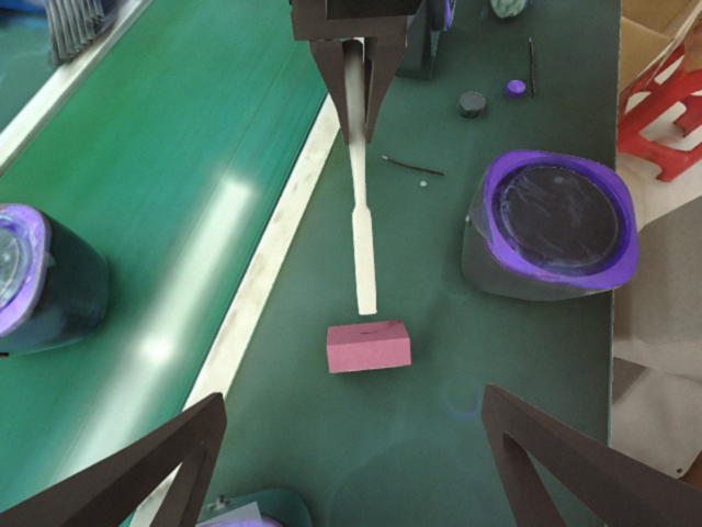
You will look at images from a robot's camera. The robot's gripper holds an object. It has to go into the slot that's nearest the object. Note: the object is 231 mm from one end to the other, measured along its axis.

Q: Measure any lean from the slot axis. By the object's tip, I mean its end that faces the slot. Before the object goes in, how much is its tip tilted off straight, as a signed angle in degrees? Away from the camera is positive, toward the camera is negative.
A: -2°
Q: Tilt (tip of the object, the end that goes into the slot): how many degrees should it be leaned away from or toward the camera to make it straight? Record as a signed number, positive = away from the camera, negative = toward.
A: 2°
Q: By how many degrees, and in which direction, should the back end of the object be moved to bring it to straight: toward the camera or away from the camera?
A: 2°, toward the camera
